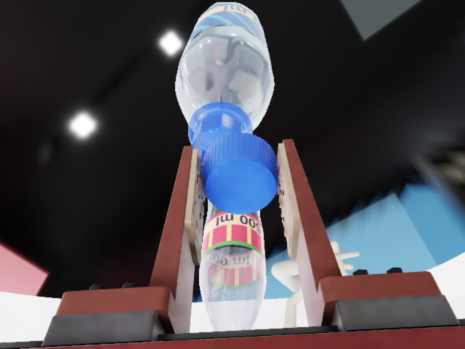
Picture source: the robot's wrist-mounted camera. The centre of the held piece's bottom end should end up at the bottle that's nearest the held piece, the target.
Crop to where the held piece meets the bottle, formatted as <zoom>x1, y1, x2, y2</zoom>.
<zoom>150, 70, 300, 220</zoom>
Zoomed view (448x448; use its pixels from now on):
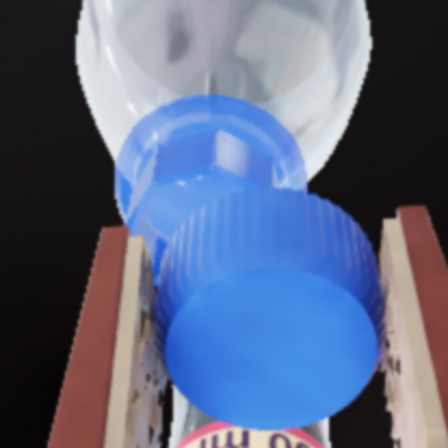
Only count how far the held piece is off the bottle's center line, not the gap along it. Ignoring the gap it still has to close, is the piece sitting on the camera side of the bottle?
Yes
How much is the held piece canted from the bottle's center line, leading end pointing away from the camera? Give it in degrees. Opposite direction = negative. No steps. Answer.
-3
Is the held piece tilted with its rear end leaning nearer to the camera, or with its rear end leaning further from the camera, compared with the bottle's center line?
Further
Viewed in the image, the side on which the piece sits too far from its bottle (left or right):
Right
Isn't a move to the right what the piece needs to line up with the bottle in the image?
No
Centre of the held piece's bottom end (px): [268, 280]
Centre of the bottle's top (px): [206, 237]
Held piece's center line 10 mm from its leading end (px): [270, 325]
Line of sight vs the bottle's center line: 30°
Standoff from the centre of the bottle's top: 15.5 mm
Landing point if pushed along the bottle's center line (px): [268, 225]
